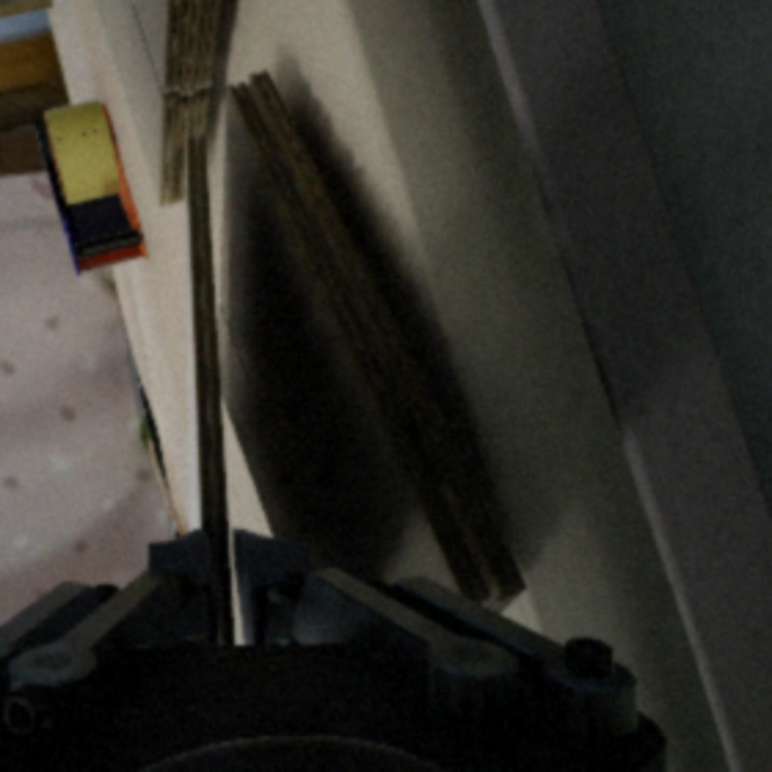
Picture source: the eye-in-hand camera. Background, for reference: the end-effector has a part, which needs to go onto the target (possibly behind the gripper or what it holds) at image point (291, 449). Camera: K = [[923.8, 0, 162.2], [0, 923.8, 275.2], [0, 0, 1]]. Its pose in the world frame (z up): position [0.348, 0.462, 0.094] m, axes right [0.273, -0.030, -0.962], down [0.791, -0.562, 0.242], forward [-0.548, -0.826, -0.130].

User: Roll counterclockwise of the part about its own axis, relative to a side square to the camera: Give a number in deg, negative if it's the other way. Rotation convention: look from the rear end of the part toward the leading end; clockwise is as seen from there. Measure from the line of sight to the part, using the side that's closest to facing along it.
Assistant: 22

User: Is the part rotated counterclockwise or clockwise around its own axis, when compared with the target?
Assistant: Counterclockwise

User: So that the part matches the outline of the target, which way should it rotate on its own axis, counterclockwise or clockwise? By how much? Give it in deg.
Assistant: Clockwise, 3 deg

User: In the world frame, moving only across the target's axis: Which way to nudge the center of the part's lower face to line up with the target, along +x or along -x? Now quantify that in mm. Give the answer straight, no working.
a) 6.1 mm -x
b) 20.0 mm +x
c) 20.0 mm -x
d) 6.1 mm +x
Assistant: c

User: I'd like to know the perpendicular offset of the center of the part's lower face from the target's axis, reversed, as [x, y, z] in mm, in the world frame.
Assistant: [-20.0, -2.8, 0.0]

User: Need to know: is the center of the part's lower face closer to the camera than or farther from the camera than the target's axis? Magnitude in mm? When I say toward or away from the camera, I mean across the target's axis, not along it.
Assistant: Can't tell exactly from this view: somewhere between 24.0 mm closer and 4.0 mm closer. I'd look again from closer, or from another side.

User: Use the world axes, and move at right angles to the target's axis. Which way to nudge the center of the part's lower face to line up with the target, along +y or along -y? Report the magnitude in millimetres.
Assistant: Unclear from this view: probably between 8.0 mm -y and 3.0 mm +y. A closer look or another angle would help.

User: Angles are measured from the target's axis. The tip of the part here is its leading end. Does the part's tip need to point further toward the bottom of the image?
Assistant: No

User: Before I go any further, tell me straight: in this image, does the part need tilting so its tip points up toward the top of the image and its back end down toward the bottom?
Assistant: Yes

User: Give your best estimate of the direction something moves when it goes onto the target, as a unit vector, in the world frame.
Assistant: [0.00, 0.00, -1.00]

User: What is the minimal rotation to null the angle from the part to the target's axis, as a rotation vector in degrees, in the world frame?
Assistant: [0, 15, 0]

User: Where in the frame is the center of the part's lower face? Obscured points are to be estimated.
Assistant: (212, 525)

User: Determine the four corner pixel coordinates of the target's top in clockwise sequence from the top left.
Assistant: (226, 83), (466, 606), (343, 741), (215, 381)

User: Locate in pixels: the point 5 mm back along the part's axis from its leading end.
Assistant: (198, 525)

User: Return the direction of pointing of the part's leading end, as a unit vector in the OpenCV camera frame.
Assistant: [1.00, -0.02, -0.01]

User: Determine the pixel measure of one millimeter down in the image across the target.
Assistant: 2.7

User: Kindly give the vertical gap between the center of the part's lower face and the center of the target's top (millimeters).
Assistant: 37.1 mm

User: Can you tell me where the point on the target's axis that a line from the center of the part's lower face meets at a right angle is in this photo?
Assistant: (196, 476)

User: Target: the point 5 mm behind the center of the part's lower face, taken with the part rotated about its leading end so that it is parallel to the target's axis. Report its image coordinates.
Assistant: (199, 529)
